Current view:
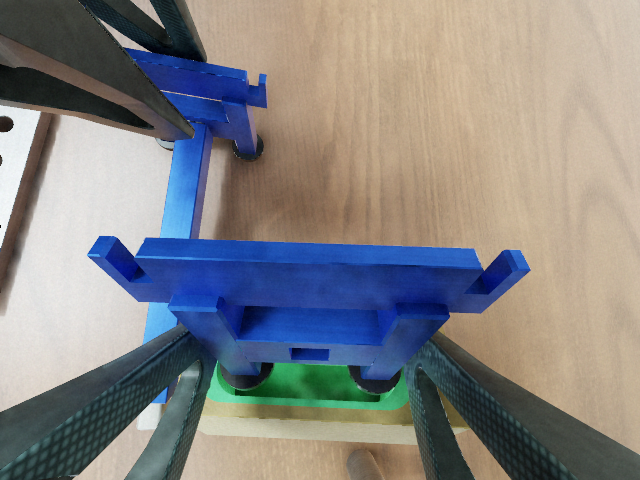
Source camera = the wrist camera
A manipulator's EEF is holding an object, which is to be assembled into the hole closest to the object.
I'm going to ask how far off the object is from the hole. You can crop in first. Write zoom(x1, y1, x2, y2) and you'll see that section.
zoom(160, 150, 490, 480)
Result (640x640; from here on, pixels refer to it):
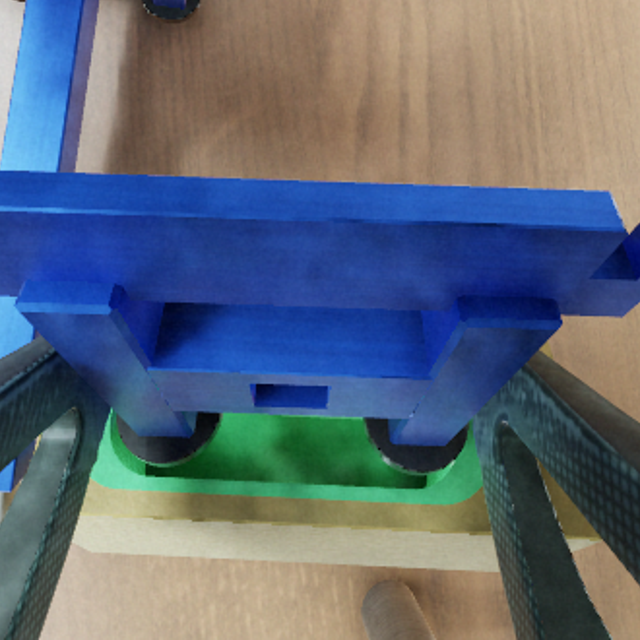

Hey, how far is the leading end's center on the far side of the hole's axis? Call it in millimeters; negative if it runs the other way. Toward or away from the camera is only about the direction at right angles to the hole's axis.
0

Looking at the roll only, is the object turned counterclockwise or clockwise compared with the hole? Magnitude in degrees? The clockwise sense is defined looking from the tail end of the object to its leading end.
1 deg counterclockwise

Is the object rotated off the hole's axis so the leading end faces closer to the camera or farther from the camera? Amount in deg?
3 deg farther

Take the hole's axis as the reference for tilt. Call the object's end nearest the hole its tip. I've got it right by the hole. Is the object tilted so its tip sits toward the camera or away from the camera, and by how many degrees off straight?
Tip away from the camera, 3°

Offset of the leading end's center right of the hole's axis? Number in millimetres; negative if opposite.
2

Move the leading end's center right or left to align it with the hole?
Left

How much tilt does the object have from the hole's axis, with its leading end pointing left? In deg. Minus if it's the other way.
0
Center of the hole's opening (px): (284, 419)
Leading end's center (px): (293, 414)
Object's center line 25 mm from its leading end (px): (292, 376)
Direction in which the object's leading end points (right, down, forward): [-0.02, 0.62, 0.78]
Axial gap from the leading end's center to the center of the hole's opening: 4 mm
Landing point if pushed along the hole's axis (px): (293, 420)
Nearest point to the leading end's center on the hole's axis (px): (284, 413)
